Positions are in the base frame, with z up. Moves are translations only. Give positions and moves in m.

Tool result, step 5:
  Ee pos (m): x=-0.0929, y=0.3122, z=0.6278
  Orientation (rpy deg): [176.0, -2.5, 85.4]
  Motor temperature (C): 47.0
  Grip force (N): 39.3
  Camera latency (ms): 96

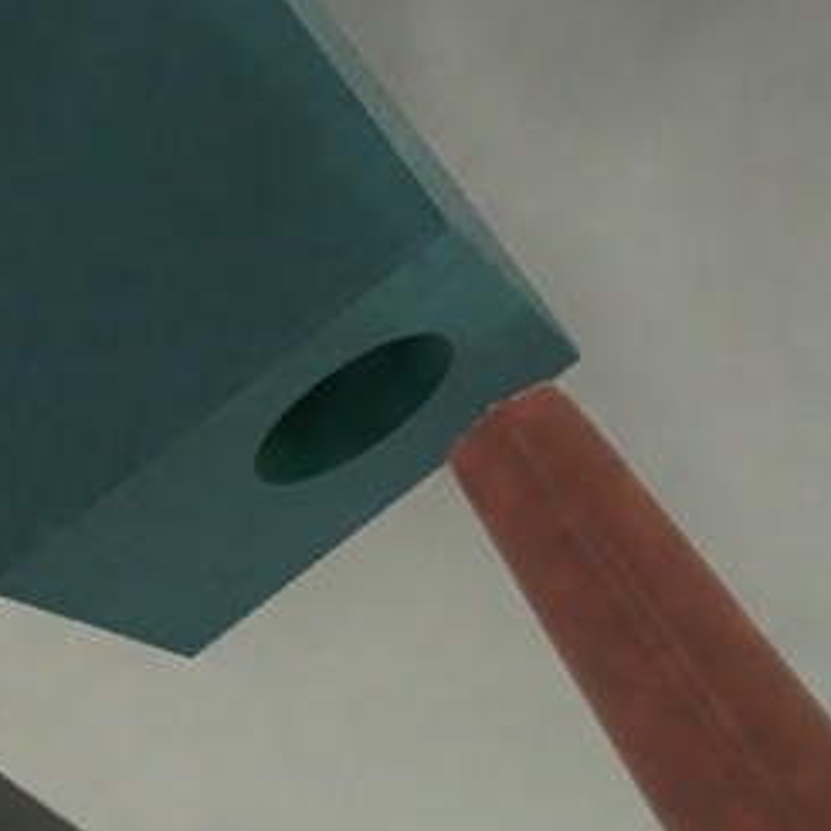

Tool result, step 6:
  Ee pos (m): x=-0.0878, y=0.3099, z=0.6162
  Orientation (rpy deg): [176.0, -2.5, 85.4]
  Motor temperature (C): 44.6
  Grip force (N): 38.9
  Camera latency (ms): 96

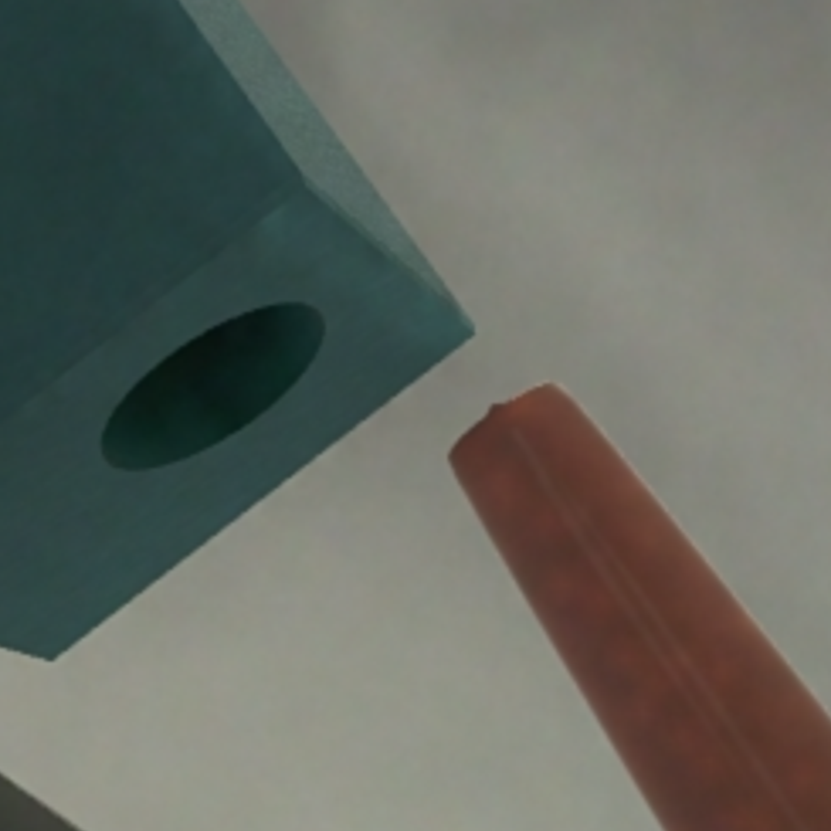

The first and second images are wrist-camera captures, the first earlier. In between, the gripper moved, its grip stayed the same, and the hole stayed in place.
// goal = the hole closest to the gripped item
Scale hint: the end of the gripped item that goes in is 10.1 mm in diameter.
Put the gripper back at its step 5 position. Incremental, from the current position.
x=-0.0051, y=0.0023, z=0.0116
